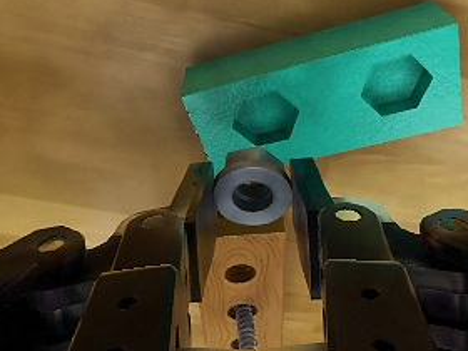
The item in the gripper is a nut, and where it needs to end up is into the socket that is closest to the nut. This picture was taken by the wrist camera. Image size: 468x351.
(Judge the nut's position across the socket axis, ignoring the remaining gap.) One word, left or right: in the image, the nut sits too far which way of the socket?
left
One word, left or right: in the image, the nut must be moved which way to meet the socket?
right
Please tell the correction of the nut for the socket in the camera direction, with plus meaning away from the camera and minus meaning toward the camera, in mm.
-7 mm
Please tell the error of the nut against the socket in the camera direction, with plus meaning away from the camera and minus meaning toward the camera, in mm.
+7 mm
